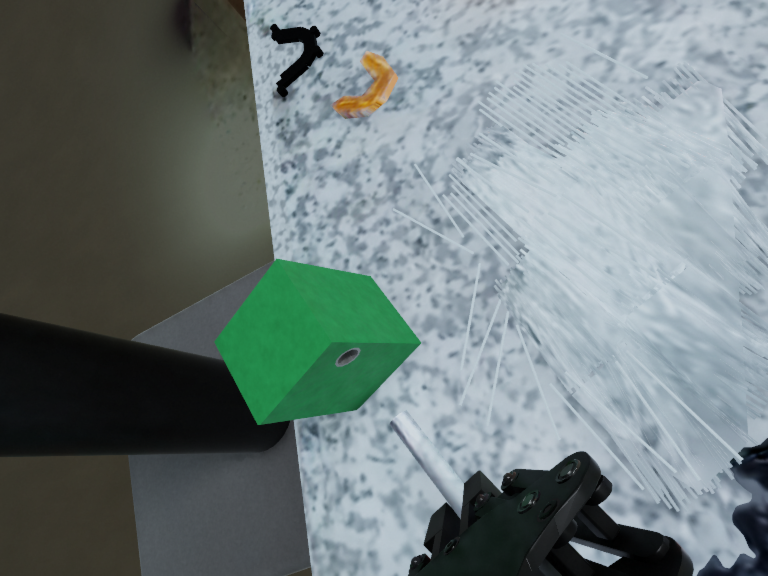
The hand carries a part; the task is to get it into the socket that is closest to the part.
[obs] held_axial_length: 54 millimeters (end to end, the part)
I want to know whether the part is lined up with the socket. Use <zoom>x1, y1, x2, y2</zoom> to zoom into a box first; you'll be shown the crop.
<zoom>300, 260, 510, 470</zoom>
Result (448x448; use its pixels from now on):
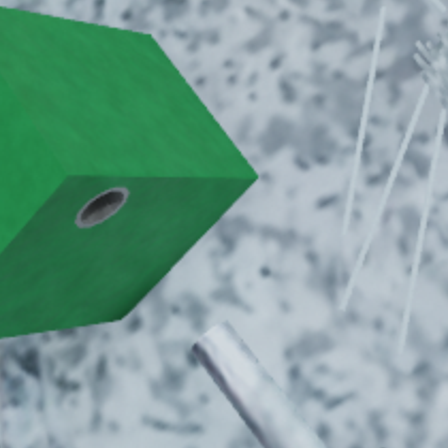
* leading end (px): (210, 336)
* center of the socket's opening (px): (102, 207)
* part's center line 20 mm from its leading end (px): (287, 437)
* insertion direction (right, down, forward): [-0.54, -0.70, 0.46]
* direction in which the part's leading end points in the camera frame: [-0.59, -0.68, 0.43]
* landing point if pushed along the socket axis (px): (113, 194)
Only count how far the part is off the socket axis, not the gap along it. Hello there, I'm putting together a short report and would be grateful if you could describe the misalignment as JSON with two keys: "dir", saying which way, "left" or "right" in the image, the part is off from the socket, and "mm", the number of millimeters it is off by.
{"dir": "right", "mm": 3}
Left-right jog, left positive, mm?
3 mm
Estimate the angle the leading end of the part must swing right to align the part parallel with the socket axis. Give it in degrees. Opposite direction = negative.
3.2
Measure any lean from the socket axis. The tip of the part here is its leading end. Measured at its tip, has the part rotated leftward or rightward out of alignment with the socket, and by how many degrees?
Leftward, 3.2°
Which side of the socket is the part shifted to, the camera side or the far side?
The camera side, 2 mm.
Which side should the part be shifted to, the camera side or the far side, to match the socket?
The far side, 2 mm.
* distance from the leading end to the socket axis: 3 mm
